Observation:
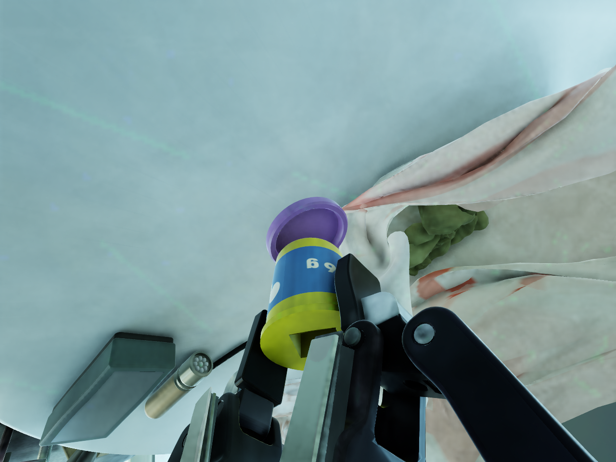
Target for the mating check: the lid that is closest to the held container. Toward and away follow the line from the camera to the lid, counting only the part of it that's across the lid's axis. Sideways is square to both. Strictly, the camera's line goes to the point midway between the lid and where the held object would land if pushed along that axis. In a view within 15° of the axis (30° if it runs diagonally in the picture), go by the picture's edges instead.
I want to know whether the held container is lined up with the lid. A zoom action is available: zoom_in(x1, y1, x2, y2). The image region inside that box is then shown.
zoom_in(170, 160, 410, 400)
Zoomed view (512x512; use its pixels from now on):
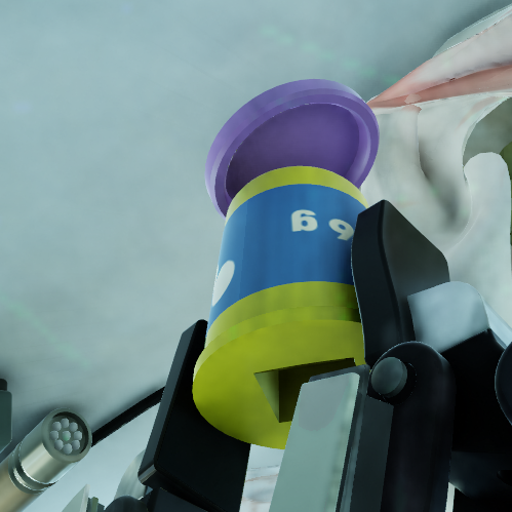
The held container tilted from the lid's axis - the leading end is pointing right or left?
right
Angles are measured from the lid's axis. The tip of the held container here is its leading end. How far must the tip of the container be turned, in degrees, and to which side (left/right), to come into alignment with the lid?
18 degrees, left
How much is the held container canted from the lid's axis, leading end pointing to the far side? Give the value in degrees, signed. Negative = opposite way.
12
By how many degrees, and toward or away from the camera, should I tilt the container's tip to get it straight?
12 degrees, toward the camera.
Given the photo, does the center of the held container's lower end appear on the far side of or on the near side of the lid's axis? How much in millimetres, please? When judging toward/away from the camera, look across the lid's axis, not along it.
far side, 1.9 mm
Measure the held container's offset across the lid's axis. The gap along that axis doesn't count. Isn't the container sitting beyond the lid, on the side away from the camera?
Yes
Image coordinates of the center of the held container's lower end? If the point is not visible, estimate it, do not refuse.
(298, 220)
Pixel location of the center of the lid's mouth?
(300, 170)
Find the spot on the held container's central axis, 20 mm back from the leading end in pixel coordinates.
(301, 281)
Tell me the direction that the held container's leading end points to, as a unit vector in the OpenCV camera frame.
[-0.03, -0.61, 0.79]
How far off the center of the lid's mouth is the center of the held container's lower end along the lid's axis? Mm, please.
13.2 mm
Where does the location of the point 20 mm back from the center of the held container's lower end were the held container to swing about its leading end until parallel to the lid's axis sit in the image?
(330, 279)
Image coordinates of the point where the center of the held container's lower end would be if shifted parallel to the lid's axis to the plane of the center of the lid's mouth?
(279, 186)
